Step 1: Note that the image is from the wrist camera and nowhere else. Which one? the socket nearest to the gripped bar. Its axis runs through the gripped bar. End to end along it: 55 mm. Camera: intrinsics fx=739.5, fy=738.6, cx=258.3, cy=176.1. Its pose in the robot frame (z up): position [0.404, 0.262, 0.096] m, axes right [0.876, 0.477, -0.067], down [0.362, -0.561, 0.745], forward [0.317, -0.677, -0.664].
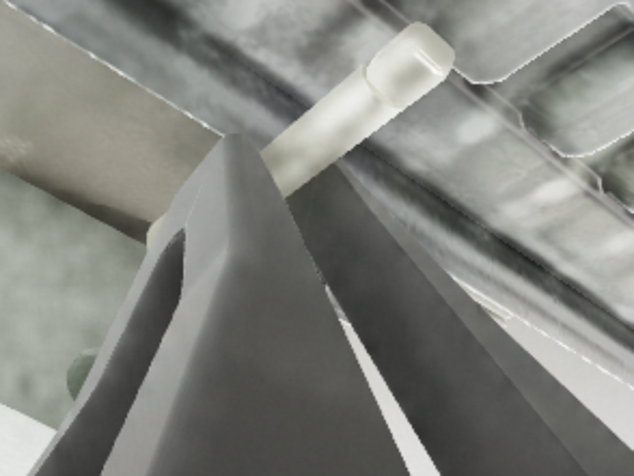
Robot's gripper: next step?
Tilt the gripped bar's tail end 8 deg to the left and 6 deg toward the top of the picture, pivoting on its leading end. Move the gripped bar 9 mm toward the bottom of the picture. Then push it straight in.

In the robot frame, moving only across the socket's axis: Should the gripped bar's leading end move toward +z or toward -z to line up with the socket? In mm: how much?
9 mm +z

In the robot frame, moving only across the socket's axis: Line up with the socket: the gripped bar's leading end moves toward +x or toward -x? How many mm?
1 mm +x

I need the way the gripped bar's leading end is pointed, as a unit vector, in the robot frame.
[-0.09, -0.99, -0.09]

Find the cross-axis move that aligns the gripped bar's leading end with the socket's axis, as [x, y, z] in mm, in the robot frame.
[0.6, 0.0, 8.8]

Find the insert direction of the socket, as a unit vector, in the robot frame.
[0.05, -1.00, 0.00]

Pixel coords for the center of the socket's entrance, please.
(109, 383)

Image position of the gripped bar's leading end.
(175, 252)

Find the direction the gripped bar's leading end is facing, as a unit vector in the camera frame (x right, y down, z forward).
[-0.54, 0.46, 0.70]

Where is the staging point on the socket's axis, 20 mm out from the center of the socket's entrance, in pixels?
(146, 334)

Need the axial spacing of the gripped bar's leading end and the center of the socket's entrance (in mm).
31

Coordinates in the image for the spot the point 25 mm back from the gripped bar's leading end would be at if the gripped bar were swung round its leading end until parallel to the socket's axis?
(242, 156)

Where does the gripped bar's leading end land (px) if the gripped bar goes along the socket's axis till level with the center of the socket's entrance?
(116, 338)
